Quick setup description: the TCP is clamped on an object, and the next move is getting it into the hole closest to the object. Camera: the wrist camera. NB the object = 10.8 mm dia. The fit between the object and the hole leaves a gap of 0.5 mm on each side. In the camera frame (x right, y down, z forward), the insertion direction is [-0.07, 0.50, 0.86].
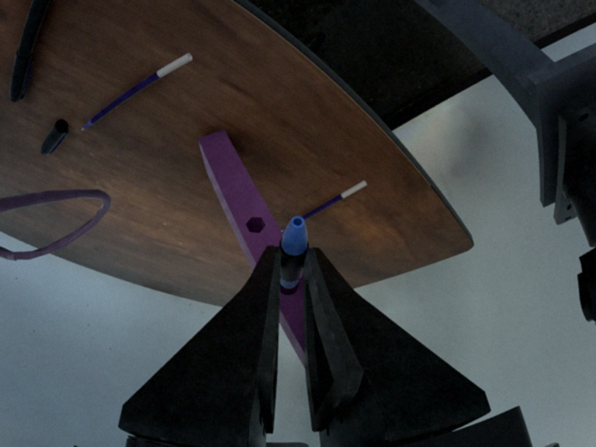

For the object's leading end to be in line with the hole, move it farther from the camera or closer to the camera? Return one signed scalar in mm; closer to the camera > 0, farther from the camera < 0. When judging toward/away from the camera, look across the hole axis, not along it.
-2.0
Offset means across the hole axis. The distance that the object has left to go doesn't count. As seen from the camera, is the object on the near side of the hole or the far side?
near
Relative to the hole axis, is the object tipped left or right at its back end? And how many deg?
0.4 deg right
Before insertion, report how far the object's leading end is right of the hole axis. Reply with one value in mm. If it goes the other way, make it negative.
0.3
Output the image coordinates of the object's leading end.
[288, 280]
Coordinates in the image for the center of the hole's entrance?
[287, 284]
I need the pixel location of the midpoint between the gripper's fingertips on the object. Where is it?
[292, 257]
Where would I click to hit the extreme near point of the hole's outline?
[286, 294]
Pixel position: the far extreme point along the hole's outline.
[289, 273]
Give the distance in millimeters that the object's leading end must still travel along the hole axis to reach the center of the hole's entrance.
12.9 mm
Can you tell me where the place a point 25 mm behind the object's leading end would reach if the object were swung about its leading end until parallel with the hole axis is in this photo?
[291, 260]
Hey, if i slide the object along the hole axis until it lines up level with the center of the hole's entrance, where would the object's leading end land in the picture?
[287, 287]
